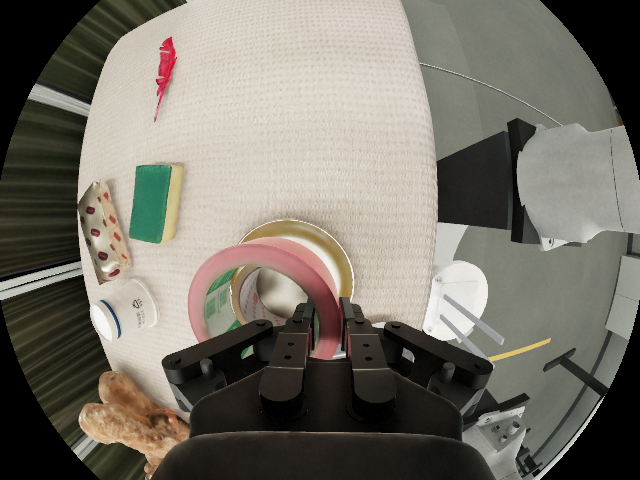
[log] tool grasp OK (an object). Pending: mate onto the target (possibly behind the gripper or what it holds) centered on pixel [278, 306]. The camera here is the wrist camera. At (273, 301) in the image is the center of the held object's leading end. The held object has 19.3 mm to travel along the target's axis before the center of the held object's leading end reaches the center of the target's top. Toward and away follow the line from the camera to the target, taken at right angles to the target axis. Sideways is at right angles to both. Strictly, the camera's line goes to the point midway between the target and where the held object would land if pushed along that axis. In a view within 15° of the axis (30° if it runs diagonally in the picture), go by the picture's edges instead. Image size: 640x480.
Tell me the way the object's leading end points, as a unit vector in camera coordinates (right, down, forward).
[0.03, -0.10, 0.99]
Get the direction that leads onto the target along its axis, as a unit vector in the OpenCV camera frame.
[0.04, -0.11, 0.99]
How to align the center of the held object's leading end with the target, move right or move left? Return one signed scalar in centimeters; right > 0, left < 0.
+0.63
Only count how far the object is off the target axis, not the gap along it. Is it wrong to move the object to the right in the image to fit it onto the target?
No
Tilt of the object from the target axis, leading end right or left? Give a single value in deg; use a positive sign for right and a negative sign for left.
0
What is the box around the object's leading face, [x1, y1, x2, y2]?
[215, 237, 337, 353]
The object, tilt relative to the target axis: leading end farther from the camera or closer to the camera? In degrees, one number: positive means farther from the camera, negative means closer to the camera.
+1
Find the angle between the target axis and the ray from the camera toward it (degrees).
27
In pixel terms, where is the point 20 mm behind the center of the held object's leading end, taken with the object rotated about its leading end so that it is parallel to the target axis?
(266, 311)
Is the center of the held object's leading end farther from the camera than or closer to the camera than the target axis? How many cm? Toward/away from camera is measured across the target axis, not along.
1.13 cm closer
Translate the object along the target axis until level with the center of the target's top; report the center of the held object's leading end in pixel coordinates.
(278, 292)
